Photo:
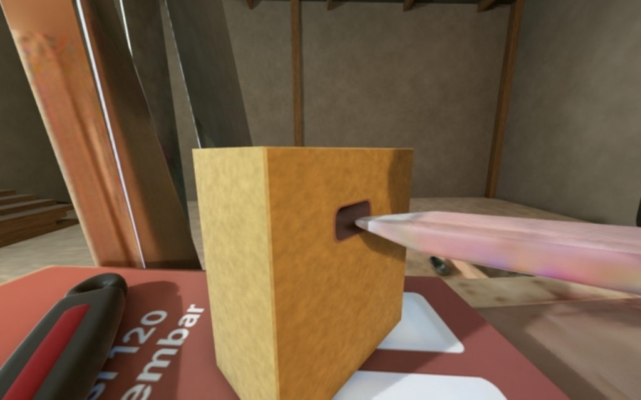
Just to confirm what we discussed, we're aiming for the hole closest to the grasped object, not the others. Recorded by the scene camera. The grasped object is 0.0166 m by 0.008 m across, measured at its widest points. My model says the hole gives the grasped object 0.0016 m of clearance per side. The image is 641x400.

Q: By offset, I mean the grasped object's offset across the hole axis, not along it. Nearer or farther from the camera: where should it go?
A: farther
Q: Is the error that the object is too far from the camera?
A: No
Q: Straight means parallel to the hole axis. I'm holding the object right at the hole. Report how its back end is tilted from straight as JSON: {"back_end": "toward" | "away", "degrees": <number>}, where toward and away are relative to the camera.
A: {"back_end": "away", "degrees": 2}
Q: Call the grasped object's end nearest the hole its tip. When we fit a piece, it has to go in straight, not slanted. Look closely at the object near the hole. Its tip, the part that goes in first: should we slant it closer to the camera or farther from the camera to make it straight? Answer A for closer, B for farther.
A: B
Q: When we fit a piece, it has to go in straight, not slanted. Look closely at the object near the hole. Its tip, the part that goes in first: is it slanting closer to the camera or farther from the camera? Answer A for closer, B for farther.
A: A
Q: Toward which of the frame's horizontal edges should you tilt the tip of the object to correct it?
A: Toward the top edge
